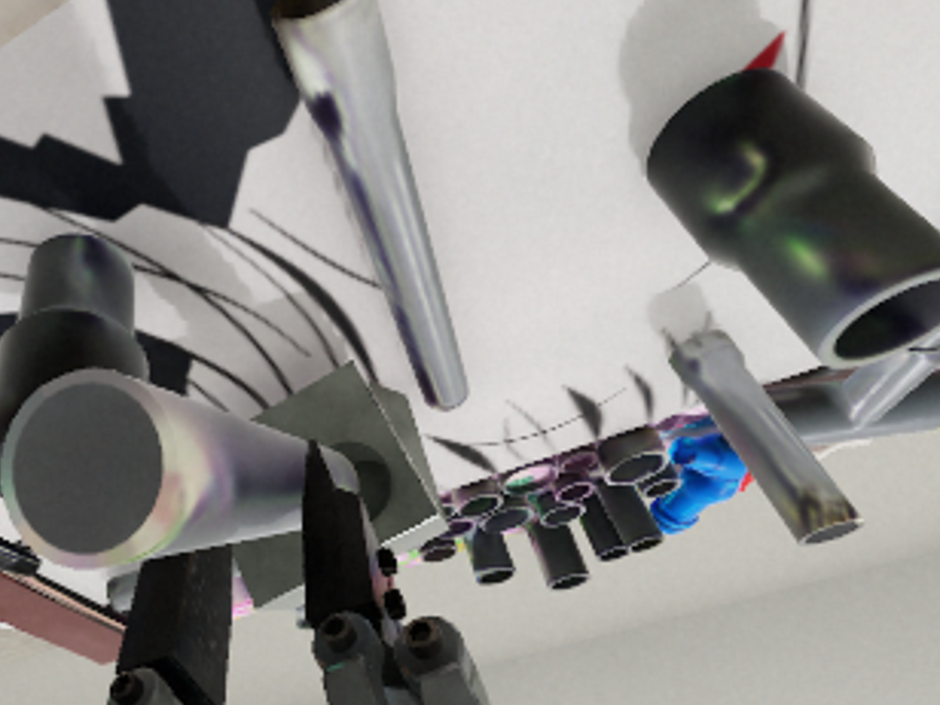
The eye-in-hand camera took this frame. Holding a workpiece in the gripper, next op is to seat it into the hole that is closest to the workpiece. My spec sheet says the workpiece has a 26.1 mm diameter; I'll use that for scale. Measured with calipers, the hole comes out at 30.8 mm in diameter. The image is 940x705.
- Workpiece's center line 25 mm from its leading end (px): (303, 484)

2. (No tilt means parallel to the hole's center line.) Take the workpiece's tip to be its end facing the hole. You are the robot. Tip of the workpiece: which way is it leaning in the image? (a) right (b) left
b

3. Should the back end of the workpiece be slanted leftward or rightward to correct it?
It should be slanted leftward.
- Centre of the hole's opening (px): (347, 484)

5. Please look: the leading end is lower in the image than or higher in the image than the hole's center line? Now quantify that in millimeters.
Lower, 1 mm
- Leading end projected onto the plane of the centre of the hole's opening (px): (324, 488)
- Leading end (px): (321, 486)

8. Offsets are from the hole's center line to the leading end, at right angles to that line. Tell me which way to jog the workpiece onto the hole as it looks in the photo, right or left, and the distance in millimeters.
Right, 8 millimeters

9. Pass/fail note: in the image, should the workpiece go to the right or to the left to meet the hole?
To the right
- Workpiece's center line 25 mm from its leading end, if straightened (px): (300, 472)

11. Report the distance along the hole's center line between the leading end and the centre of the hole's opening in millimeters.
Can't tell exactly at this size: about 2 to 25 mm. A closer look would help.

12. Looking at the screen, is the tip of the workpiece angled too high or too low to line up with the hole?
Too high

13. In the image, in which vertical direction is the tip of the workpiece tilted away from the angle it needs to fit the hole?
Up
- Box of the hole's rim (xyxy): [304, 441, 391, 528]
